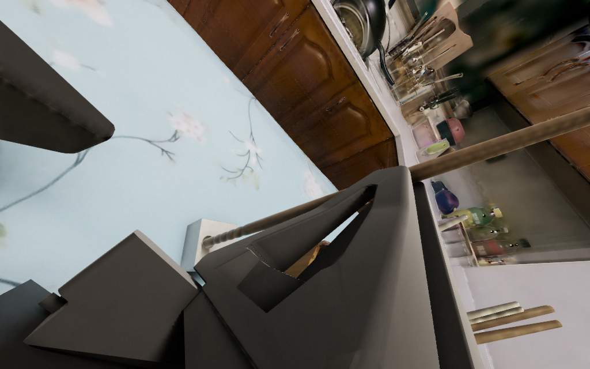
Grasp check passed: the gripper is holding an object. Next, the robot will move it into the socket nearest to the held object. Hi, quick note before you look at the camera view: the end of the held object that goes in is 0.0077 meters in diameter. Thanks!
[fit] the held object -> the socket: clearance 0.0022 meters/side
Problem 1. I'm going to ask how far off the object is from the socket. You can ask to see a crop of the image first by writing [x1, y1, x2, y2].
[150, 200, 250, 300]
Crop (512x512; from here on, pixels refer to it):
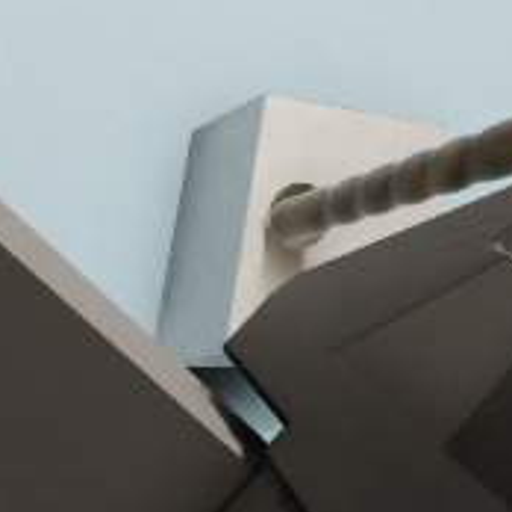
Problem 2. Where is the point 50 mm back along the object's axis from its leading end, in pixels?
(432, 173)
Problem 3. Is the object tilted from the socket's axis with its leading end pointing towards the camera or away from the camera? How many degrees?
away, 1 degree
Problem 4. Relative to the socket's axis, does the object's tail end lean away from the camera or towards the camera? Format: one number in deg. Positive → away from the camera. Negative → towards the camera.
-1
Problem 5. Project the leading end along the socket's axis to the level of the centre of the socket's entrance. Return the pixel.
(282, 223)
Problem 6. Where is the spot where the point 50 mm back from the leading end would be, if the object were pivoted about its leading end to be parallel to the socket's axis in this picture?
(434, 172)
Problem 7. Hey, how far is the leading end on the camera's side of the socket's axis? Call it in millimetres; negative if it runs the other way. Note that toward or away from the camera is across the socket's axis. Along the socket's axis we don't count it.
3.6
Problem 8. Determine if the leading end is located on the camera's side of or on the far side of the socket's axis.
camera's side
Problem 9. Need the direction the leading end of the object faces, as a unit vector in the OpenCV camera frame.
[-0.71, 0.33, 0.62]
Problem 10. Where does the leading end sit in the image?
(288, 221)
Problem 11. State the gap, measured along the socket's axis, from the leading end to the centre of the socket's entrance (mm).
2.4 mm
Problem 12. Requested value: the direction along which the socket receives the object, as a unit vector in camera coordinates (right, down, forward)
[-0.72, 0.33, 0.61]
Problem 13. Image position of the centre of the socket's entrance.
(300, 215)
